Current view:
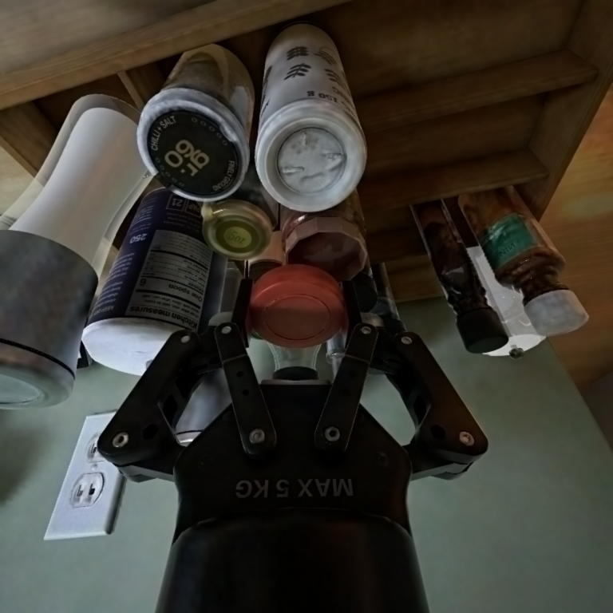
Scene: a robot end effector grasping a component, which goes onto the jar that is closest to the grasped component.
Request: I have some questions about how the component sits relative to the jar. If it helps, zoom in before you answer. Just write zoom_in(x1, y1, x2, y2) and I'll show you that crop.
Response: zoom_in(240, 190, 490, 440)
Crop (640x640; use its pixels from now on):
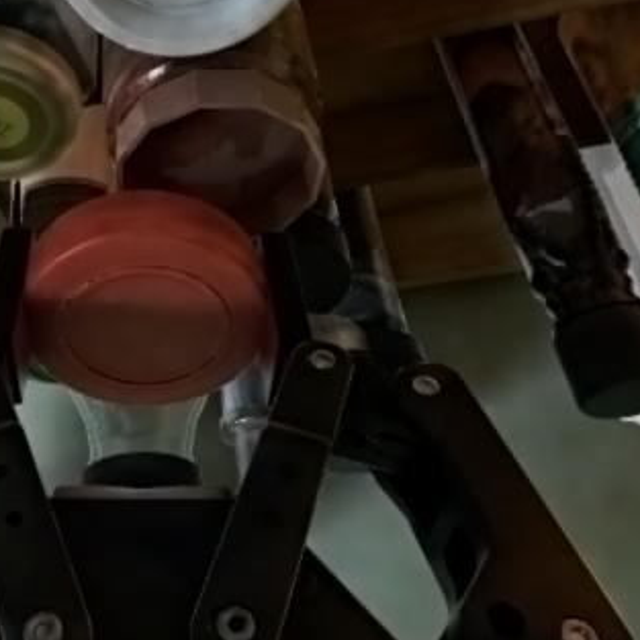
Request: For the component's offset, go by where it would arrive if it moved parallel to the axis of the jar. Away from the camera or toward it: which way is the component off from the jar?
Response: away
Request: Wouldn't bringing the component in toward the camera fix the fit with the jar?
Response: Yes
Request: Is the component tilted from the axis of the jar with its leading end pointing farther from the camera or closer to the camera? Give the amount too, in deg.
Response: farther, 12 degrees
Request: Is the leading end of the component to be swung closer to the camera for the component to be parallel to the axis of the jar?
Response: yes
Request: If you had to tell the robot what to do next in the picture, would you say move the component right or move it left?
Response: I'd say move it right.
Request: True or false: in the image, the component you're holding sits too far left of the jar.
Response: True
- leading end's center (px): (144, 285)
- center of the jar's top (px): (218, 183)
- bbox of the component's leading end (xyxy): [26, 189, 261, 363]
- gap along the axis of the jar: 17.7 mm
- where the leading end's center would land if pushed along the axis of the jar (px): (143, 227)
